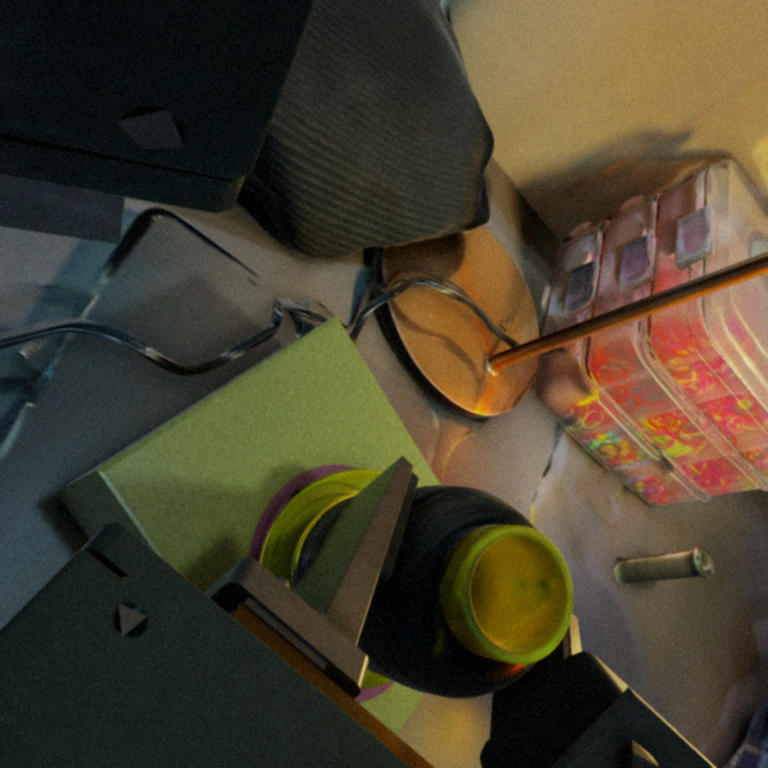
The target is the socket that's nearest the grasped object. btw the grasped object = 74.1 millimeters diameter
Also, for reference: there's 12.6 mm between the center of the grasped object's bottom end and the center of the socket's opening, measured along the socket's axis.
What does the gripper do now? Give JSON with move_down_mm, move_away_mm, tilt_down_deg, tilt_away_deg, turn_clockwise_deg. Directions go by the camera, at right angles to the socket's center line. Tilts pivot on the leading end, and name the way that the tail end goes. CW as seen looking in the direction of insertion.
{"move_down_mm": 0.7, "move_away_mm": 3.1, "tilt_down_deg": -4, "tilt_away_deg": 19, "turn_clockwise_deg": 0}
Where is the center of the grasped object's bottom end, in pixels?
(363, 574)
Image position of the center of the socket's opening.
(348, 578)
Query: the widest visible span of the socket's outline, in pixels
217
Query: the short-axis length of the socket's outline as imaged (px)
165
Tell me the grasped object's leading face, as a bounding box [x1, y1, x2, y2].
[258, 469, 455, 688]
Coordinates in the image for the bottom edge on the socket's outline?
(358, 690)
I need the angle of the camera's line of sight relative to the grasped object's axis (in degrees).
21
